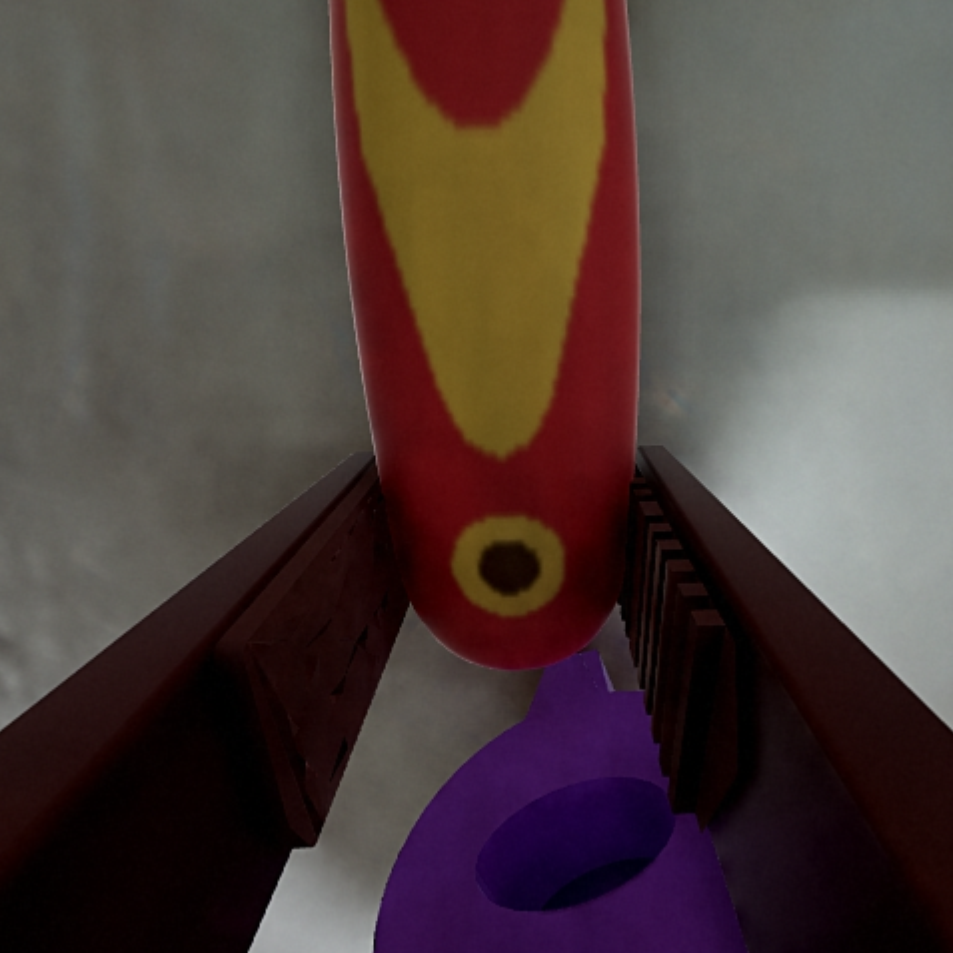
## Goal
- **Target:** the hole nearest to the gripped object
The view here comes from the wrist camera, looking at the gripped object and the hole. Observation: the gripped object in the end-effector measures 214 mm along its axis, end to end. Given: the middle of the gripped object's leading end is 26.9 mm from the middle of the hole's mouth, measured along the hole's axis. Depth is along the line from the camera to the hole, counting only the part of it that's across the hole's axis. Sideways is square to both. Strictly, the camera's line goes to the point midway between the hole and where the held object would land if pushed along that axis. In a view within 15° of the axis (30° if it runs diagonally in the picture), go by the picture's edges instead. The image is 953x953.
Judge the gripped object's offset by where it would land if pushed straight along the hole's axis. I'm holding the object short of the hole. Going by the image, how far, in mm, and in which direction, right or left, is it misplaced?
4.9 mm, right
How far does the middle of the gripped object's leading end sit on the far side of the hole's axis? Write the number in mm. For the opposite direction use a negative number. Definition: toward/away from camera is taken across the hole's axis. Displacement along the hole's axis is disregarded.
7.1
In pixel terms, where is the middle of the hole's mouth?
[572, 837]
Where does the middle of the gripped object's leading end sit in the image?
[520, 662]
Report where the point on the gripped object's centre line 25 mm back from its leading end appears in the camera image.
[509, 496]
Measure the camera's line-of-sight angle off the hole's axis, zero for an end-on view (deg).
42
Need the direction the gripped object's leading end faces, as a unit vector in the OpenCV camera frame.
[0.03, 0.93, 0.38]
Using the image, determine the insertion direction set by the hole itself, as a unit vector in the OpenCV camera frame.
[0.36, 0.85, 0.37]
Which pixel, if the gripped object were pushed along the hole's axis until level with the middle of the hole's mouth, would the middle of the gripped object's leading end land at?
[583, 789]
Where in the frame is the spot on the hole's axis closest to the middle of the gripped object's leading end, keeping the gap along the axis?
[501, 704]
